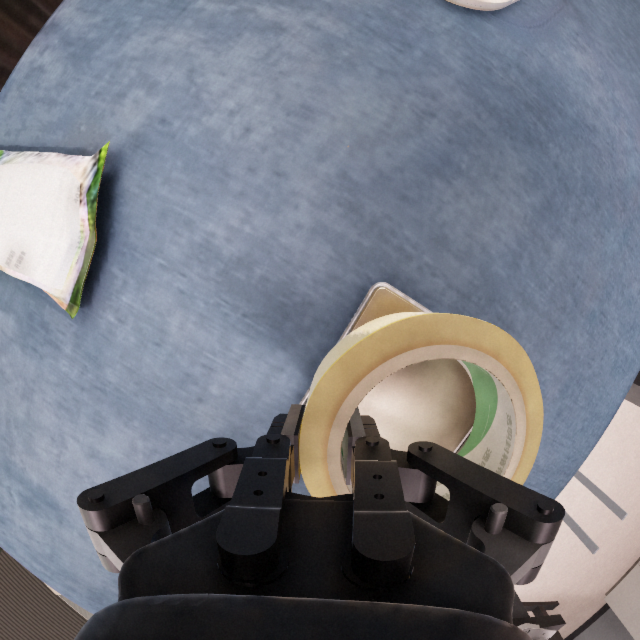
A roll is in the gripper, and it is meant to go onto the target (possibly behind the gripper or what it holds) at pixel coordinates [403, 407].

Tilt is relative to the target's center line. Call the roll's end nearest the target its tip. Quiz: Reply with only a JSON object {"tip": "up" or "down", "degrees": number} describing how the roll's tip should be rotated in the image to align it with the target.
{"tip": "up", "degrees": 8}
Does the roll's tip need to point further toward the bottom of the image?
No
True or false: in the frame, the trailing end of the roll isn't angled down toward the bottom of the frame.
True
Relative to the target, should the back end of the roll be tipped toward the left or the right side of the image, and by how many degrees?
Toward the right side, 4 degrees
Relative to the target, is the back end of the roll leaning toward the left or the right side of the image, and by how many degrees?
Toward the left side, 4 degrees
